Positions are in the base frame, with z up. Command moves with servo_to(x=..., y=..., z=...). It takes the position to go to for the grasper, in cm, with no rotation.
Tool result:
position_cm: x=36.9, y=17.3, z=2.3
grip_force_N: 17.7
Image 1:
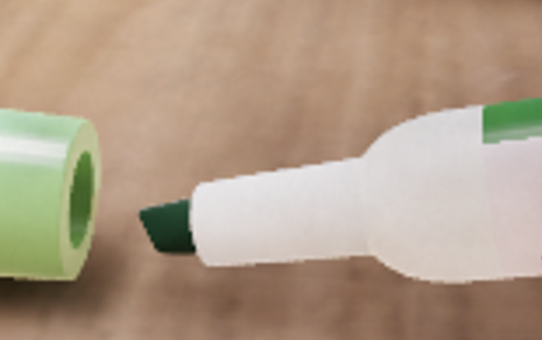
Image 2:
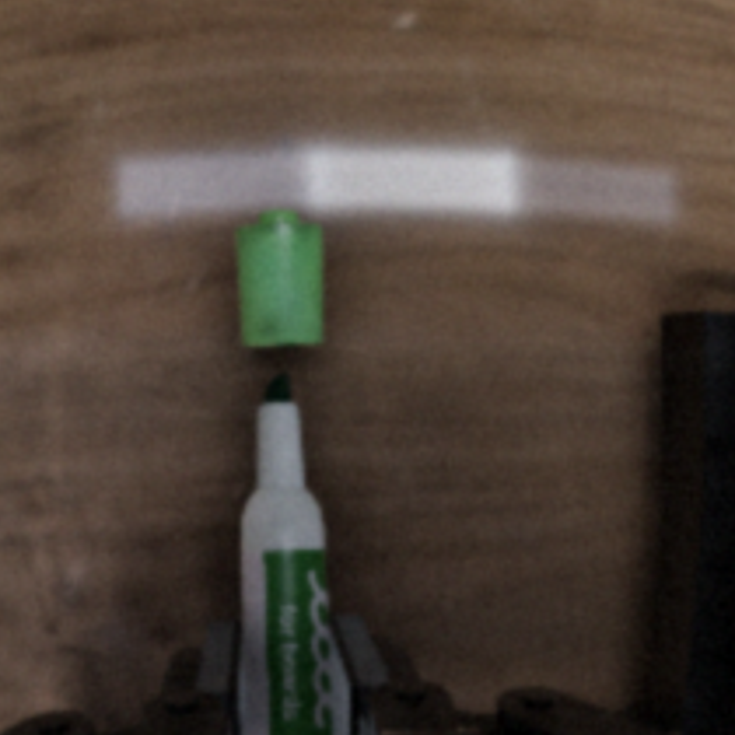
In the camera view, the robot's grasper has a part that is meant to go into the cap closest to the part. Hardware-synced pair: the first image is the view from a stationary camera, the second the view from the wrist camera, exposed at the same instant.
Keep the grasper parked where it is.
servo_to(x=36.9, y=17.3, z=2.3)
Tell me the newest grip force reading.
17.7 N
